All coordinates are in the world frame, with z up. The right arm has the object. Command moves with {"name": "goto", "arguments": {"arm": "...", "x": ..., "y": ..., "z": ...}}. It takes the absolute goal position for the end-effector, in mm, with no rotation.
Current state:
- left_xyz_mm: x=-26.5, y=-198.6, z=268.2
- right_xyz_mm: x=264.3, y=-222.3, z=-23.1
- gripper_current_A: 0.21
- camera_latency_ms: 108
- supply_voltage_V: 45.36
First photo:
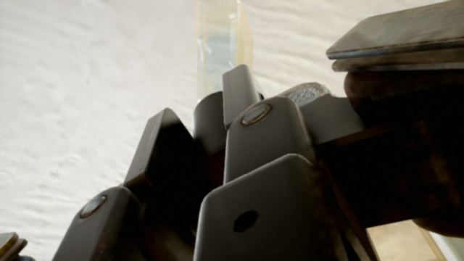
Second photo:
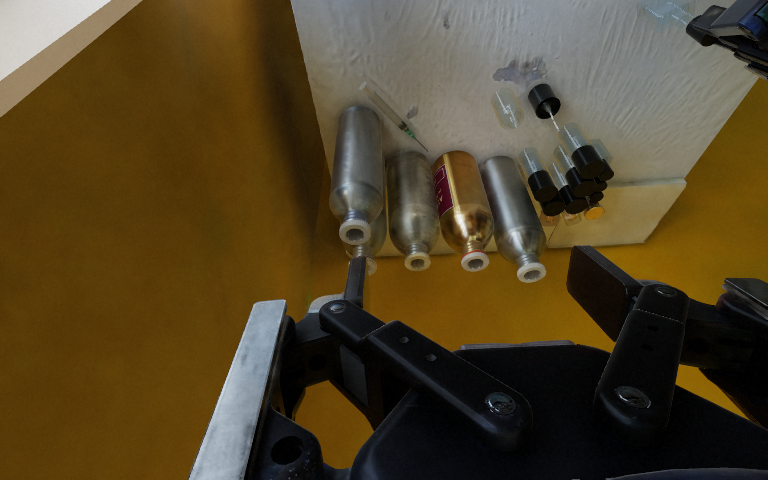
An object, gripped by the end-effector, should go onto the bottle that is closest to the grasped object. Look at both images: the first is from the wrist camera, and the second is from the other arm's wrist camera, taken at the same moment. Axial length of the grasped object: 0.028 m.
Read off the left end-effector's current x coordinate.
-26.5
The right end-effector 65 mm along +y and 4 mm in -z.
{"name": "goto", "arguments": {"arm": "right", "x": 264.3, "y": -157.3, "z": -27.1}}
